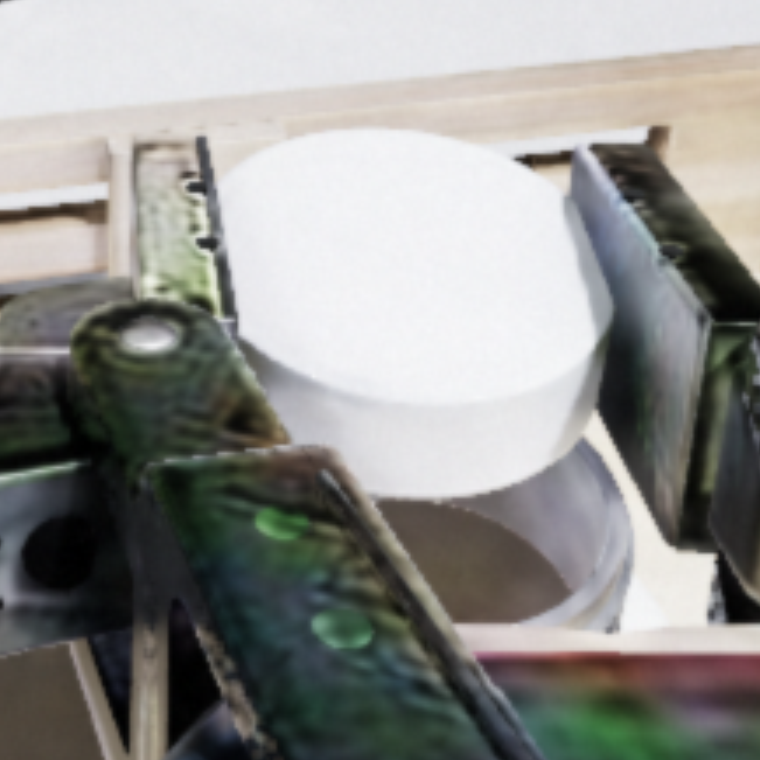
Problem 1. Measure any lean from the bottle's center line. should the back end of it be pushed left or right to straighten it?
left

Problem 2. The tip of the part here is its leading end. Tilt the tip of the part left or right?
Right

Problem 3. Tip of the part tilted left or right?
Left

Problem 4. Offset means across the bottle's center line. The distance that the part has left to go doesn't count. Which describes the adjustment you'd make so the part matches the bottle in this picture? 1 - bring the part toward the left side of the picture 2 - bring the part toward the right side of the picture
2

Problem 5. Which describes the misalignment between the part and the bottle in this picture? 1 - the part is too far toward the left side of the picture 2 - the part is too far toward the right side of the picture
1

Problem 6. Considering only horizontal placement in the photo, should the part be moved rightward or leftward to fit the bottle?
It should be moved rightward.

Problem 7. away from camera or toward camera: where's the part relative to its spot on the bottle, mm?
away from camera, 7.6 mm

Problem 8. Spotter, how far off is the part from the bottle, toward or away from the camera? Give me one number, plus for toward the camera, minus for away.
-7.6 mm
